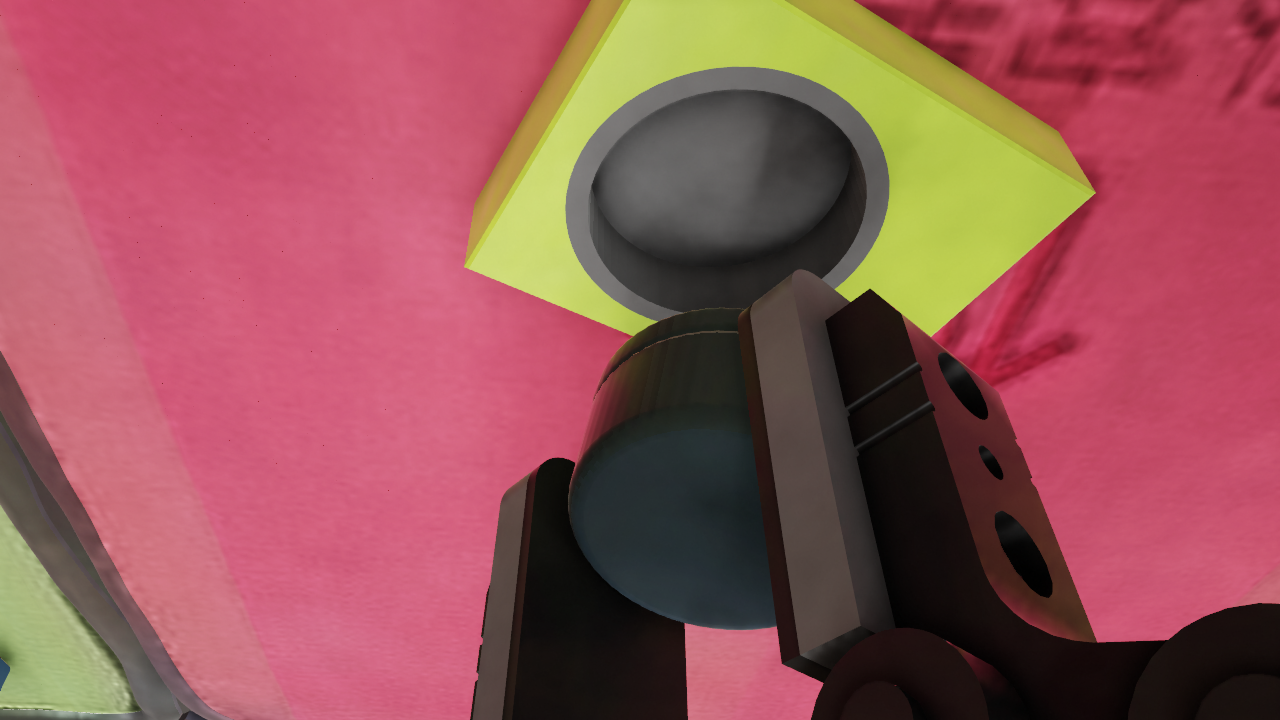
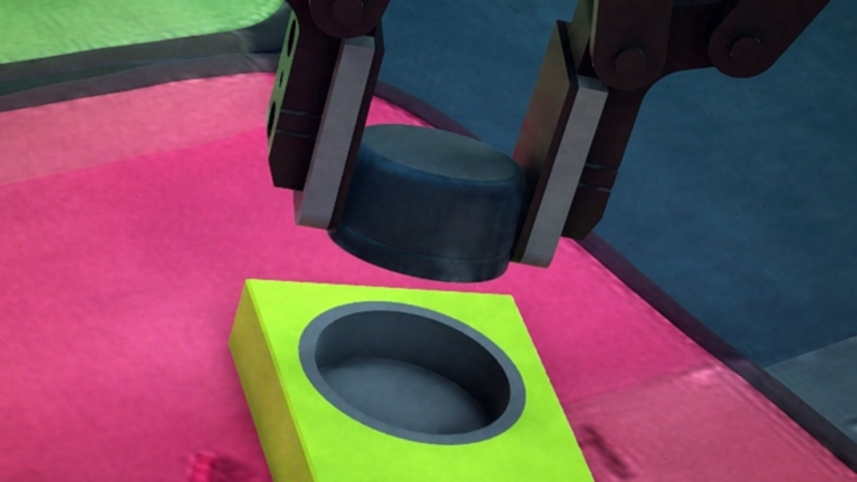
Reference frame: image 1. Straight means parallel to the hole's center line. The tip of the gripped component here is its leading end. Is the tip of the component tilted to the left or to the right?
The tip is tilted to the right.

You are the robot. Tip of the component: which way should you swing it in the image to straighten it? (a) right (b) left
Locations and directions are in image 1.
b

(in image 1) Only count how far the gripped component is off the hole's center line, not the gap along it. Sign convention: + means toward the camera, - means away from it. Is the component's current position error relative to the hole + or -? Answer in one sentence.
The error is -.

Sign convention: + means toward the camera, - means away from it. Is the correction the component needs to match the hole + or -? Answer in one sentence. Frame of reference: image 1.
The correction is +.

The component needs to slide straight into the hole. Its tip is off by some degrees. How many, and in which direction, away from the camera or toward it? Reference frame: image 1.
12 degrees, away from the camera.

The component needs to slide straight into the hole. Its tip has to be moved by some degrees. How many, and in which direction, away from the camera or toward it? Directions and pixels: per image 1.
12 degrees, toward the camera.

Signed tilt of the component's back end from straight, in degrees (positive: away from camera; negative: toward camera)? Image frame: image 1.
-12°

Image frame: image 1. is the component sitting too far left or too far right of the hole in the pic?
too far left

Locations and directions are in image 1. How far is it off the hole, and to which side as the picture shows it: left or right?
2.6 mm to the left

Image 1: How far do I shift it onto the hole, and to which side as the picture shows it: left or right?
2.6 mm to the right
